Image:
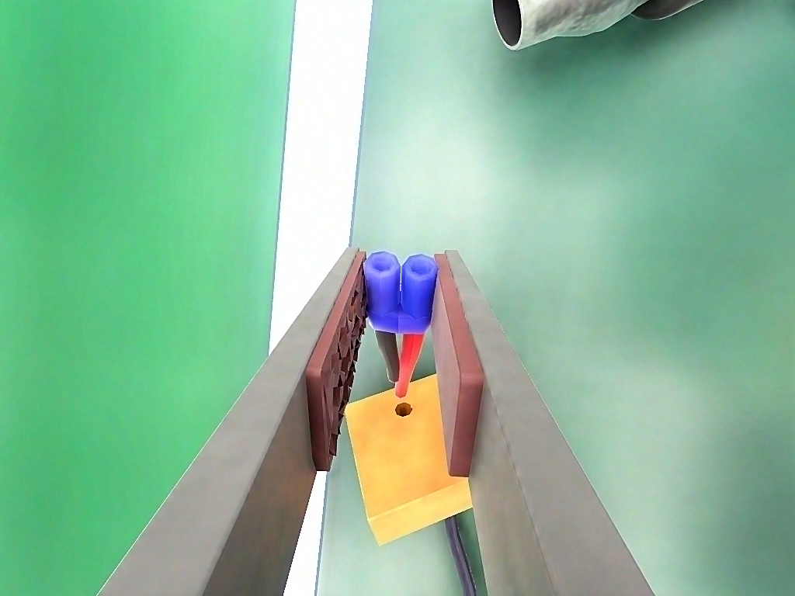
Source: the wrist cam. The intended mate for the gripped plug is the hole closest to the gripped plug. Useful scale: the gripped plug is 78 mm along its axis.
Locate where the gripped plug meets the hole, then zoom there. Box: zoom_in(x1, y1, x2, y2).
zoom_in(340, 320, 460, 440)
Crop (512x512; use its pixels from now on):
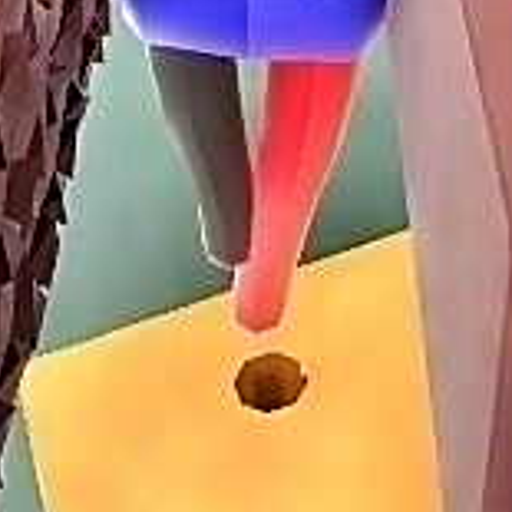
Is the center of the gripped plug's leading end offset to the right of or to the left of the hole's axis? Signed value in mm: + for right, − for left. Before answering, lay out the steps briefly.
Leading end at (258, 318), hole at (270, 381)
Gap along the axis ≈ 10.2 mm
Pushed straight in, it lands at (273, 383)
Its miss has a component of 2.5 px right
Scale that way ≈ 9.91 px/mm
Offset = 2.5 / 9.91 = 0.3 mm
=> 0.3
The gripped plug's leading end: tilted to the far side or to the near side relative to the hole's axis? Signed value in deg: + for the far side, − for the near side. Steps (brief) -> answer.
If it were straight, the gripped plug would be seen about 39° from end-on
It's seen about 22° from end-on
Its back end leans 39 - 22 = 17° to the near side, so its leading end points to the far side
=> 17
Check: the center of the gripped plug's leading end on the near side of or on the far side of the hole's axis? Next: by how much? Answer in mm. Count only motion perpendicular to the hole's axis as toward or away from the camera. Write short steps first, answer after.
Leading end at (258, 318), hole at (270, 381)
Gap along the axis ≈ 10.2 mm
Pushed straight in, it lands at (273, 383)
Its miss has a component of 2.3 px to the near side
Scale that way ≈ 8.29 px/mm
Offset = 2.3 / 8.29 = 0.3 mm
=> 0.3 mm to the near side
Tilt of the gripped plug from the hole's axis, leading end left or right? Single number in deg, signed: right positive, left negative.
-6
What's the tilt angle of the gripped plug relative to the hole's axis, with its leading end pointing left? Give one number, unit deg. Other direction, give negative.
6
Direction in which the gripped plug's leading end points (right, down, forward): [-0.01, 0.61, 0.79]
